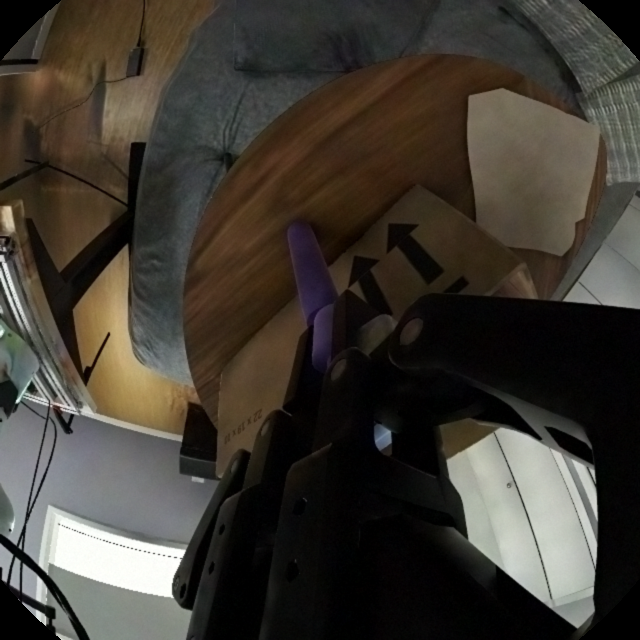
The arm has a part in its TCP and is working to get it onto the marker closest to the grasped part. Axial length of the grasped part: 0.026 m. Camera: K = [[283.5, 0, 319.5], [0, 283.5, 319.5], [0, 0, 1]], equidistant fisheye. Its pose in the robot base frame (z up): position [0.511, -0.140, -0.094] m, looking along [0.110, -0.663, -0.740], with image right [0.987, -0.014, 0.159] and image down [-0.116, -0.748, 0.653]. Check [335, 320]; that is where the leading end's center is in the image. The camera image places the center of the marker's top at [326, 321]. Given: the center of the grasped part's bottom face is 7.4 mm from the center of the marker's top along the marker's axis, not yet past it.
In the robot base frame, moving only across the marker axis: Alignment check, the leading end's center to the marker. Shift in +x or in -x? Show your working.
Move right ≈ -3.7 mm, along [0.98, 0.22, 0.00]
Move away from the camera ≈ 5.9 mm, along [0.22, -0.98, 0.00]
x: -3.7 × 0.98 + 5.9 × 0.22 = -2.3 mm
So: -x
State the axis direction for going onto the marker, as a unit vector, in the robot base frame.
[0.00, 0.00, -1.00]
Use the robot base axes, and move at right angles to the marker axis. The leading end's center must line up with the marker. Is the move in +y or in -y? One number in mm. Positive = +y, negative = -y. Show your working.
Move right ≈ -3.7 mm, along [0.98, 0.22, 0.00]
Move away from the camera ≈ 5.9 mm, along [0.22, -0.98, 0.00]
y: -3.7 × 0.22 + 5.9 × -0.98 = -6.6 mm
So: -6.6
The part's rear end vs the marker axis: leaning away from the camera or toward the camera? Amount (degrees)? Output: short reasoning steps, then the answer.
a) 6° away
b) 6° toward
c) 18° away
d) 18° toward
If it were straight, the part would be seen about 43° from end-on
It's seen about 37° from end-on
Its rear end leans 43 - 37 = 6° toward the camera, so its leading end points away from the camera
So: b
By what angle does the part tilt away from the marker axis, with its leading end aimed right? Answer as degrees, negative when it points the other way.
6
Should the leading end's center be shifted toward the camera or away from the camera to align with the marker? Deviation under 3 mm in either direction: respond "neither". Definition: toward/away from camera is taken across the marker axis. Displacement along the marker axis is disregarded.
away
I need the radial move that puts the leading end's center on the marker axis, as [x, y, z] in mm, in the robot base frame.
[-2.4, -6.5, 0.0]
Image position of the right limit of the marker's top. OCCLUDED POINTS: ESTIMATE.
[345, 316]
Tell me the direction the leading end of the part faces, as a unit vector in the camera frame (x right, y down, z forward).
[-0.04, -0.60, 0.80]
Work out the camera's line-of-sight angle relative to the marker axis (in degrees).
43
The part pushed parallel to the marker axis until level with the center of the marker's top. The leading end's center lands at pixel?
[332, 308]
